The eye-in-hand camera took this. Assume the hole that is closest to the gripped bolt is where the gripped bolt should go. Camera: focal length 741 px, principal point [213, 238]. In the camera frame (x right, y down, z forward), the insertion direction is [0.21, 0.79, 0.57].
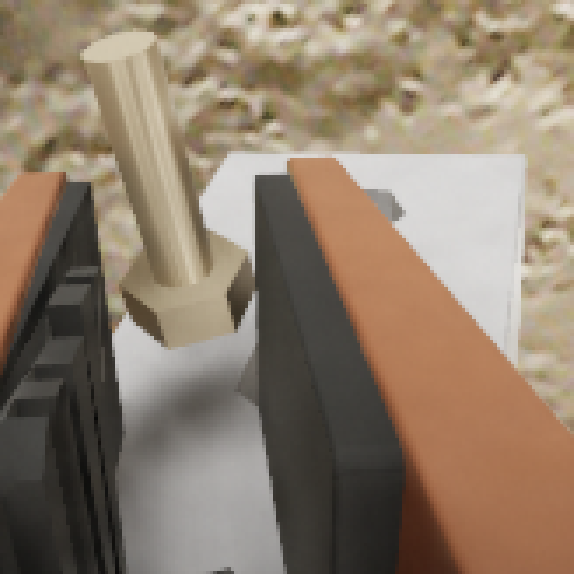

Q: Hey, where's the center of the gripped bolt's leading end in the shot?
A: [194, 304]

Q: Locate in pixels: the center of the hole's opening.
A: [300, 373]

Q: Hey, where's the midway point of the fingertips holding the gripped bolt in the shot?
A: [186, 303]

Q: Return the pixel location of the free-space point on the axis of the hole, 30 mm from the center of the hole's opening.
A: [251, 137]

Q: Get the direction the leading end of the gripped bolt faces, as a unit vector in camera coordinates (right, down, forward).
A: [0.21, 0.80, 0.56]

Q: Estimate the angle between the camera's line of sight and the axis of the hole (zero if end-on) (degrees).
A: 43 degrees

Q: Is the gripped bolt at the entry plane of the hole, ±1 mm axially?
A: no

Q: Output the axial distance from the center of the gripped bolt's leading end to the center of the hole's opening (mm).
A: 15.9 mm

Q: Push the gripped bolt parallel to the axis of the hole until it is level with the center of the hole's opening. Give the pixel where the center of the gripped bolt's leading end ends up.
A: [227, 413]

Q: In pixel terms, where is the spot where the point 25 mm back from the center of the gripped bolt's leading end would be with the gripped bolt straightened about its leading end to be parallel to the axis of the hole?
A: [120, 60]

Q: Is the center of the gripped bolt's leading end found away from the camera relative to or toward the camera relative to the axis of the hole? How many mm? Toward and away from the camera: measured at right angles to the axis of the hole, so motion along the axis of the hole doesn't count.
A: toward, 3.1 mm

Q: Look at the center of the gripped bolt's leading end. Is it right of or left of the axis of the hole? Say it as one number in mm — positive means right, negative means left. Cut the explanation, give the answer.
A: -8.8
